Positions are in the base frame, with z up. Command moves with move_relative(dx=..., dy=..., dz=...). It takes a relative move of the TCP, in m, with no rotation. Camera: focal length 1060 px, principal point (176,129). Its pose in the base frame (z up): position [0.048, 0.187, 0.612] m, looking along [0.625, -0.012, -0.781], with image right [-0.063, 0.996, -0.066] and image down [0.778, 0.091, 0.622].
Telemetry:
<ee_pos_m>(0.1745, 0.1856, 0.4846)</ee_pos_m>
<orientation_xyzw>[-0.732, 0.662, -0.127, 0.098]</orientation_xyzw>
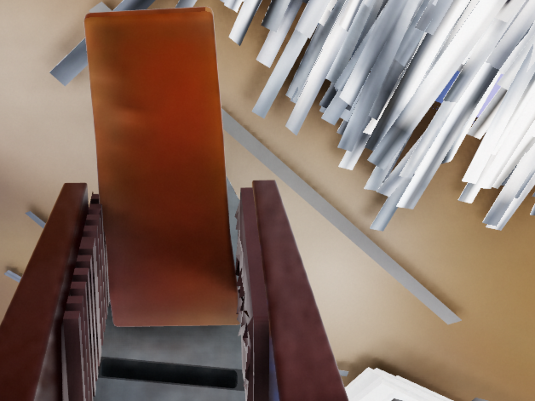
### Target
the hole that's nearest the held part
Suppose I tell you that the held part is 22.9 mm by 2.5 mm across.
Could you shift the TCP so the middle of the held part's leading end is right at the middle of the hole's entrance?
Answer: move_relative(dx=0.0067, dy=-0.0007, dz=0.0060)
